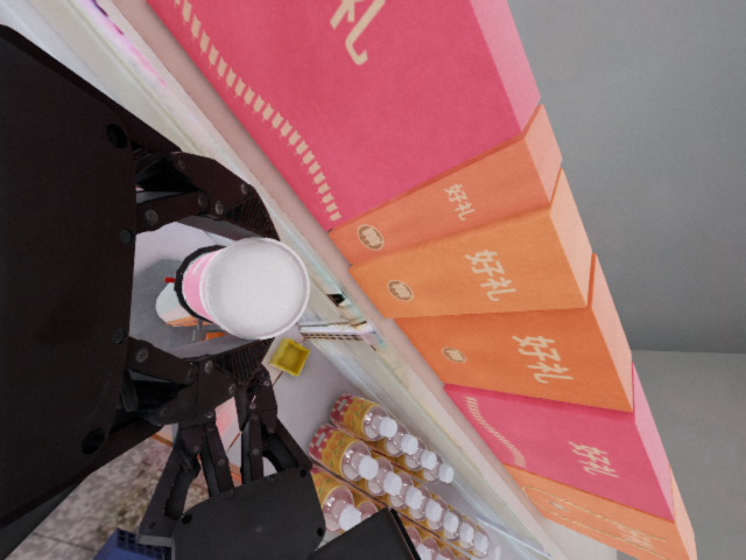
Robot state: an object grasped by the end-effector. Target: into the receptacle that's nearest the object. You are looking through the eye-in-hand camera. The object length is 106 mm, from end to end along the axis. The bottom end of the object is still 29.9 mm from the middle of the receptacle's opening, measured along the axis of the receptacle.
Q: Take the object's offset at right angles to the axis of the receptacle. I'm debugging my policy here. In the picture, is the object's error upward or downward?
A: Downward
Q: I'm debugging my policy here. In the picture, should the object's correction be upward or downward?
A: Upward
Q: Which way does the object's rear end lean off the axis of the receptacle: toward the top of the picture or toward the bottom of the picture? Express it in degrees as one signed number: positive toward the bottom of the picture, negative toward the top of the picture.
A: 8
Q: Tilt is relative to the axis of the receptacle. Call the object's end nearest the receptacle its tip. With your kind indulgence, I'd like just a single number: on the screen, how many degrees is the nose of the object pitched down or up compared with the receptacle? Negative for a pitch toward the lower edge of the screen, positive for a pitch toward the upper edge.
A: +8°
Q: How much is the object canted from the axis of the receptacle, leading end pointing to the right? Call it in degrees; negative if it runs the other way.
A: 1
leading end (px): (223, 286)
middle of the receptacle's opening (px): (222, 283)
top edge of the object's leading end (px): (227, 252)
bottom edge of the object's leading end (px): (218, 320)
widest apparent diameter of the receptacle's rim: 73 px
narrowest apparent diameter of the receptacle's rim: 65 px
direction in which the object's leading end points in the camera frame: [-0.64, 0.00, 0.77]
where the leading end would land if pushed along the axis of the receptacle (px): (215, 289)
